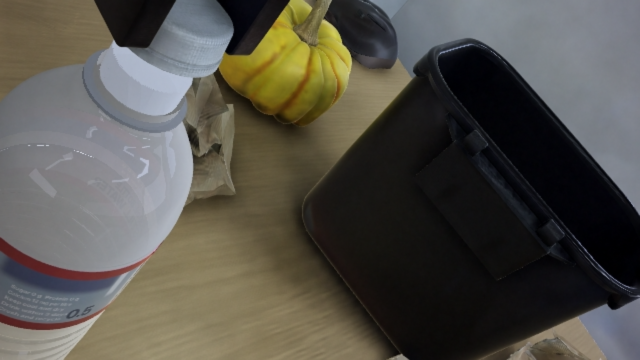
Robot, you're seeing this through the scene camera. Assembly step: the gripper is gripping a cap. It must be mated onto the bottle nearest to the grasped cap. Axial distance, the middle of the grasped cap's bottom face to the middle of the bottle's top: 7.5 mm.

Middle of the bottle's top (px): (154, 60)
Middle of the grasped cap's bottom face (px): (167, 40)
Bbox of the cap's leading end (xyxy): [112, 5, 218, 78]
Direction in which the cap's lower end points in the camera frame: [-0.52, 0.66, 0.55]
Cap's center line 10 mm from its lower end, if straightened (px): (185, 12)
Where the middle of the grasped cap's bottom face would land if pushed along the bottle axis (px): (155, 61)

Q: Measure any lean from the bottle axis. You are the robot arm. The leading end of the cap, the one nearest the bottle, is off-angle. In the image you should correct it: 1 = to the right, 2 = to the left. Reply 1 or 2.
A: 2

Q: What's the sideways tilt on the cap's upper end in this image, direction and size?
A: Left, 5°

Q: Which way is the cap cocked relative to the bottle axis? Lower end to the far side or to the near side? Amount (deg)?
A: 5 degrees to the near side
